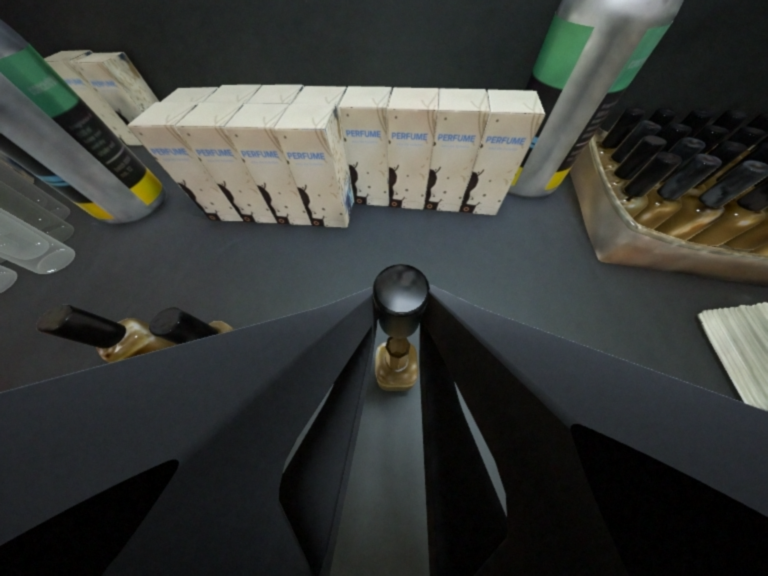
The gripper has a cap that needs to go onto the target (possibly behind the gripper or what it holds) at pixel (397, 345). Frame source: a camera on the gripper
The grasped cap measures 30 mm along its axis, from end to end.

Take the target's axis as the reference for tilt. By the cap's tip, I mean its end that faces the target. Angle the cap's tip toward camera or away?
toward
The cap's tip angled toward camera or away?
away
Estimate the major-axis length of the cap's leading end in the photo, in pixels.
41
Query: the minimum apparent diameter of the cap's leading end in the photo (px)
39
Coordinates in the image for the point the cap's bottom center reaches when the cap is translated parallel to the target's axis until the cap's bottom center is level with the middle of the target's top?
(397, 339)
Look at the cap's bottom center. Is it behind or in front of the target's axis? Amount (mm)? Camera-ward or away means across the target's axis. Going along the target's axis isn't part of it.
3.3 mm behind
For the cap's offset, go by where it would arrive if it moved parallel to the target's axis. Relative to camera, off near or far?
Far
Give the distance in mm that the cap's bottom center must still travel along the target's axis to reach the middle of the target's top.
23.9 mm
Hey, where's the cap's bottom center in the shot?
(399, 318)
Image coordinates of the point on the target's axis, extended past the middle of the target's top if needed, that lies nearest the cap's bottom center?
(399, 327)
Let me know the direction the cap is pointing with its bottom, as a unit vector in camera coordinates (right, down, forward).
[0.04, 0.41, 0.91]
